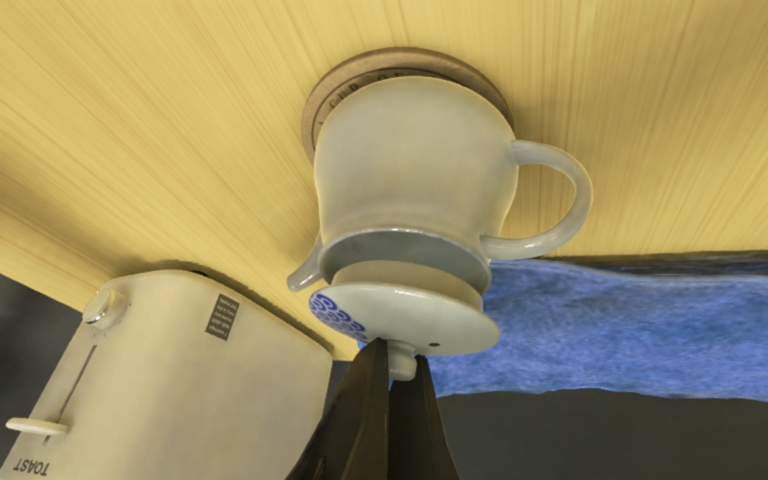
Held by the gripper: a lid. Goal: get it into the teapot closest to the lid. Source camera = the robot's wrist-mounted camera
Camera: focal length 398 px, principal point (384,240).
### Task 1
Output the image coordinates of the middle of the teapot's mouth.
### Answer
(402,278)
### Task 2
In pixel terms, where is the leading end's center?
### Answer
(406,293)
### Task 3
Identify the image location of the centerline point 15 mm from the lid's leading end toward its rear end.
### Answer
(399,335)
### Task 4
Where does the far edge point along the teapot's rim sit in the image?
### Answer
(399,311)
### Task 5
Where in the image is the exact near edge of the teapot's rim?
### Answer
(407,233)
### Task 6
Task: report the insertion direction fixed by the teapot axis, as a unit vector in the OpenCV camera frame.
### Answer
[0.12, -0.83, 0.54]
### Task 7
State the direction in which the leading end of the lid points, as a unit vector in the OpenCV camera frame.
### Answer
[0.18, -0.86, 0.48]
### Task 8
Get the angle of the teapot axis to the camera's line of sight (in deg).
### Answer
62°
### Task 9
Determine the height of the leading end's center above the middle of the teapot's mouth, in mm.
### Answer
6.6 mm
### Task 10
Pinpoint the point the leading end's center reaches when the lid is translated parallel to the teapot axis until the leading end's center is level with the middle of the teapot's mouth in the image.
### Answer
(408,276)
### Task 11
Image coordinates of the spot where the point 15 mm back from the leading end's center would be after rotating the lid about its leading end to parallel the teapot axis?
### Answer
(402,335)
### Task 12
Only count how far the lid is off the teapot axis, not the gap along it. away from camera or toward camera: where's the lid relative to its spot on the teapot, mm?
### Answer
toward camera, 2.1 mm
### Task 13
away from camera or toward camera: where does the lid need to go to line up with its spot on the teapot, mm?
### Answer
away from camera, 2.1 mm
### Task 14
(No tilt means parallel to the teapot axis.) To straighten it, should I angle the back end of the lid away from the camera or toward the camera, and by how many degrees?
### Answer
Toward the camera, 4 degrees
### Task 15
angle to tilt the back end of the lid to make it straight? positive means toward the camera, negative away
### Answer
+4°
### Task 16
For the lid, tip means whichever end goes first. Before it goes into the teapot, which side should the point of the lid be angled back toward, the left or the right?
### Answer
It should be angled back toward the left.
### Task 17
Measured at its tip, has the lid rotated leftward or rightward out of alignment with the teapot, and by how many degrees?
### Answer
Rightward, 3°
